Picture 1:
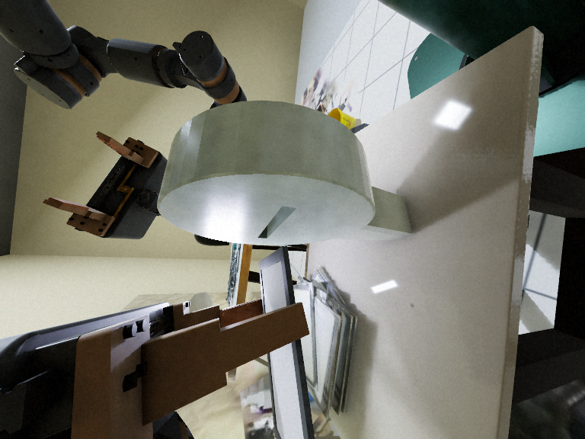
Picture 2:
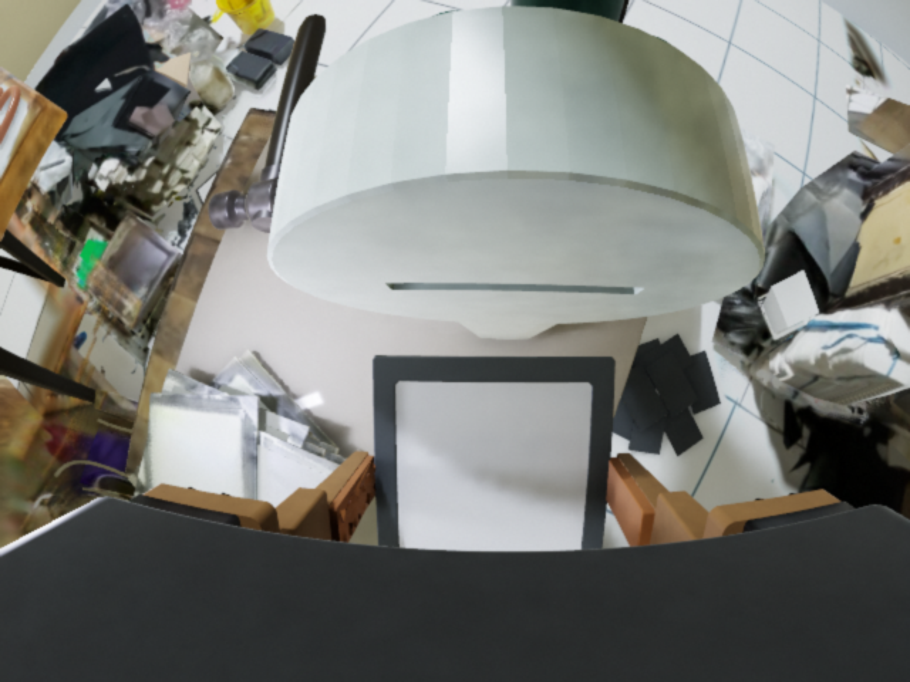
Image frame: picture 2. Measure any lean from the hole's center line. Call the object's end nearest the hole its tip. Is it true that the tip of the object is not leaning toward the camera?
No

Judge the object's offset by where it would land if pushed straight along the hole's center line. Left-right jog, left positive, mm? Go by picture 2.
-5.7 mm
